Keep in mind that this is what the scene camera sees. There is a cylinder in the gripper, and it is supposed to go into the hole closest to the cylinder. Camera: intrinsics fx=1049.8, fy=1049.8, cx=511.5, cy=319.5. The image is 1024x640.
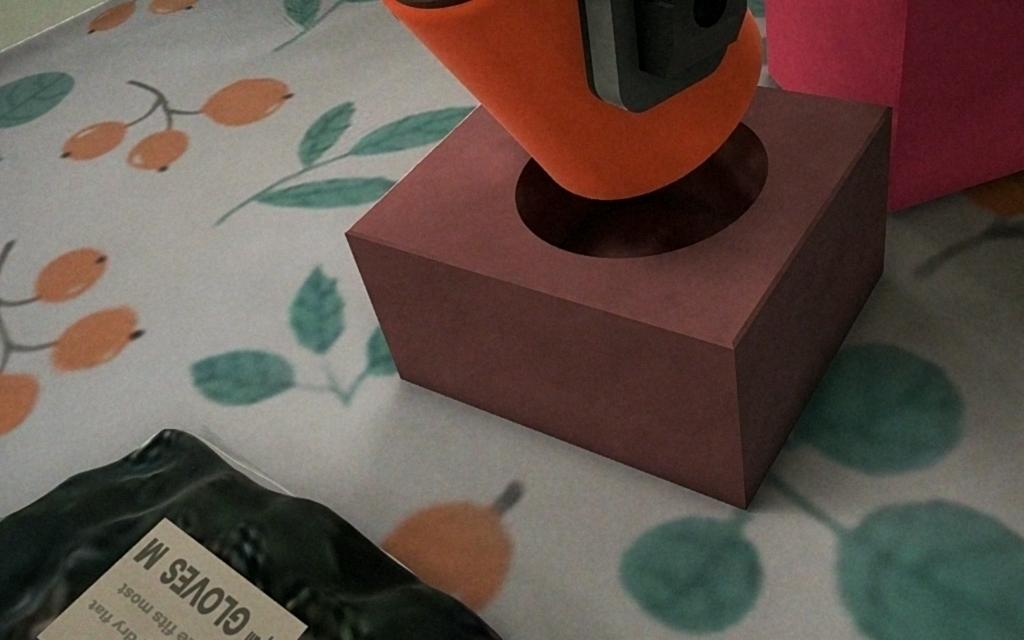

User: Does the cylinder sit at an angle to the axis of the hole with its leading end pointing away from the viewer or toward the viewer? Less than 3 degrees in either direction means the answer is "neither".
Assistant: Away
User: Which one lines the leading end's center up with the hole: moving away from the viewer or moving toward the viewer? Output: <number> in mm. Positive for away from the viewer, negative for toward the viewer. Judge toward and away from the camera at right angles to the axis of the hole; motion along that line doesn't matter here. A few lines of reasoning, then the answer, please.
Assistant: Leading end at (646, 94), hole at (638, 174)
Gap along the axis ≈ 10.2 mm
Pushed straight in, it lands at (652, 141)
Its miss has a component of 30.5 px away from the viewer
Scale that way ≈ 3.16 px/mm
Offset = 30.5 / 3.16 = 9.7 mm
Final answer: -9.7
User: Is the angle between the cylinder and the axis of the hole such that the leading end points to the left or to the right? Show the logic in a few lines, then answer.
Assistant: Leading end at (646, 94)
10 mm back along its center line: (621, 60)
If it were straight, that would be at (640, 44)
The difference has a component of 20.6 px to the left
At about 5.88 px/mm, that's 20.6 / 5.88 = 3.5 mm
Its top leans asin(3.5 / 10) = 20° that way, so its leading end points to the right
Final answer: Right
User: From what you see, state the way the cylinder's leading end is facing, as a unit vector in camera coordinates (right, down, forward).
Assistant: [0.52, 0.42, 0.74]
